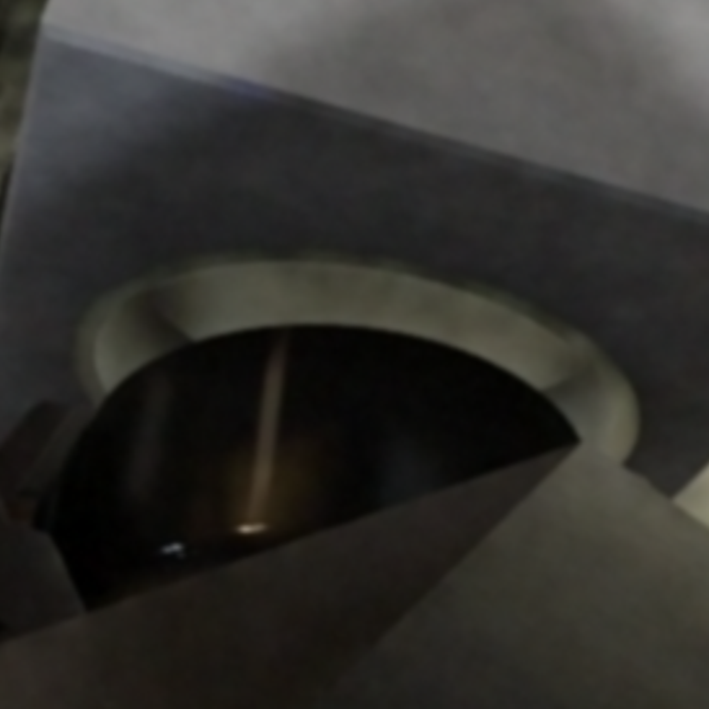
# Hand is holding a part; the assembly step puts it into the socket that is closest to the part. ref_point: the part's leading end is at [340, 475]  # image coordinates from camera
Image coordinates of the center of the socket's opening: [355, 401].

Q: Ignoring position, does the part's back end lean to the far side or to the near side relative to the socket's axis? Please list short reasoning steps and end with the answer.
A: If it were straight, the part would be seen about 65° from end-on
It's seen about 57° from end-on
Its back end leans 65 - 57 = 8° to the near side, so its leading end points to the far side
So: near side
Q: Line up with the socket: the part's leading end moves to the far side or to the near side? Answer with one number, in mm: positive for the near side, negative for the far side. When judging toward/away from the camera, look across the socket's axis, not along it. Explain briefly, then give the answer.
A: Leading end at [340, 475], socket at [355, 401]
Gap along the axis ≈ 9.2 mm
Pushed straight in, it lands at [355, 386]
Its miss has a component of 14.7 px to the near side
Scale that way ≈ 4.87 px/mm
Offset = 14.7 / 4.87 = 3.0 mm
So: -3.0
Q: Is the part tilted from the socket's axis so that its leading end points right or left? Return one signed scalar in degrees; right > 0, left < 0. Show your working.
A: Leading end at [340, 475]
10 mm back along its center line: [330, 572]
If it were straight, that would be at [322, 579]
The difference has a component of 6.8 px right
At about 11.43 px/mm, that's 6.8 / 11.43 = 0.6 mm
Its back end leans asin(0.6 / 10) = 3° that way, so its leading end points left
So: -3
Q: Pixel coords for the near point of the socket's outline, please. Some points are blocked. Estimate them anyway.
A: [378, 266]
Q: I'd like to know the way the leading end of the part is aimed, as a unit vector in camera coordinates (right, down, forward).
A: [0.01, -0.70, 0.71]
